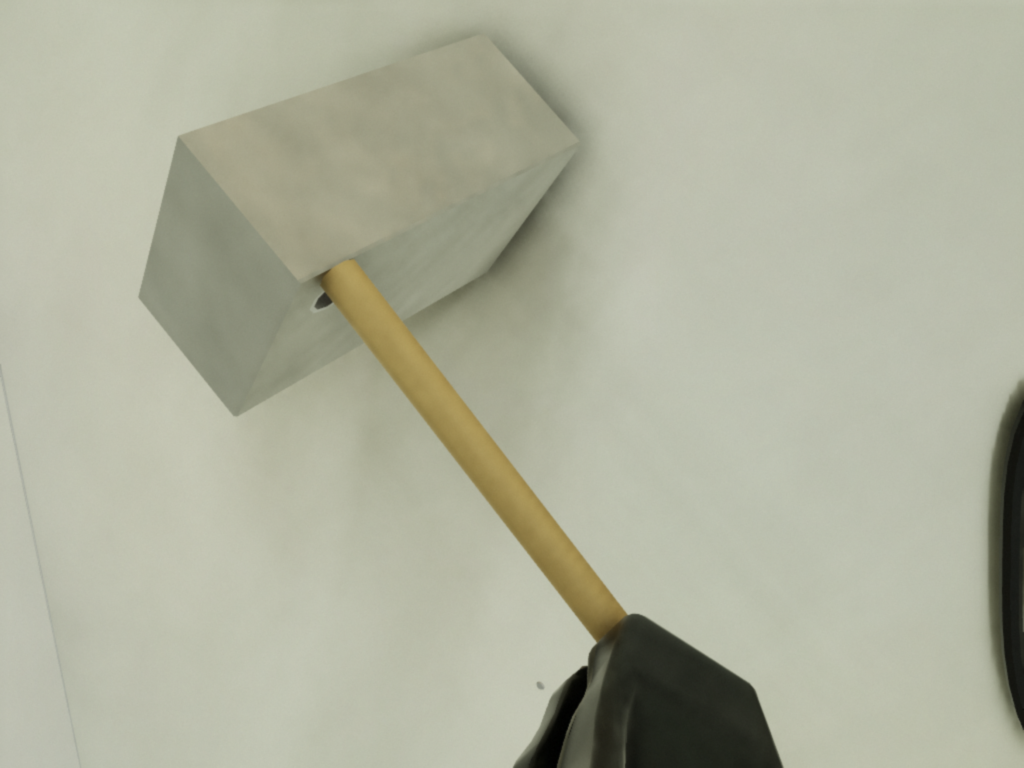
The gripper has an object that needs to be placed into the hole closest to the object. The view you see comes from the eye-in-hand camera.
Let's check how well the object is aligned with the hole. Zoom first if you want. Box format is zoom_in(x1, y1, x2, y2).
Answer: zoom_in(240, 220, 490, 470)
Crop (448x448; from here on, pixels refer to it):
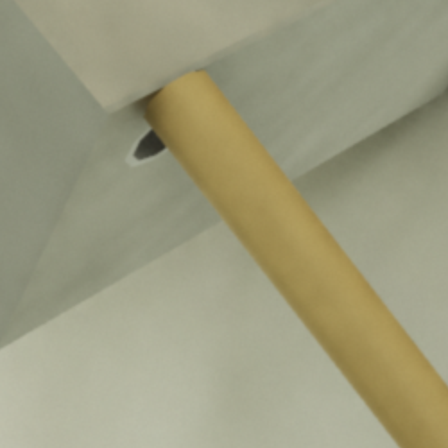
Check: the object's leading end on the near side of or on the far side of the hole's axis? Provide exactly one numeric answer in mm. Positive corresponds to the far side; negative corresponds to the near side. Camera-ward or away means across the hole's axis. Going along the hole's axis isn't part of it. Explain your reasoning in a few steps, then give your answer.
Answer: Leading end at [177, 97], hole at [168, 131]
Gap along the axis ≈ 0.5 mm
Pushed straight in, it lands at [173, 92]
Its miss has a component of 27.2 px to the near side
Scale that way ≈ 3.47 px/mm
Offset = 27.2 / 3.47 = 7.8 mm
=> -7.8
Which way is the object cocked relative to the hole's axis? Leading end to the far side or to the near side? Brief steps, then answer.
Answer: Leading end at [177, 97]
30 mm back along its center line: [390, 372]
If it were straight, that would be at [403, 368]
The difference has a component of 3.5 px to the near side
At about 1.25 px/mm, that's 3.5 / 1.25 = 2.8 mm
Its tail end leans asin(2.8 / 30) = 5° that way, so its leading end points to the far side
=> Far side
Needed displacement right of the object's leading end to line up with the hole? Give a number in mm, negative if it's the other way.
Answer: -2.5
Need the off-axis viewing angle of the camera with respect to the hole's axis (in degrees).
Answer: 73°
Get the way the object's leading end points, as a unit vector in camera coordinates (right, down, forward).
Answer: [-0.61, -0.77, 0.20]
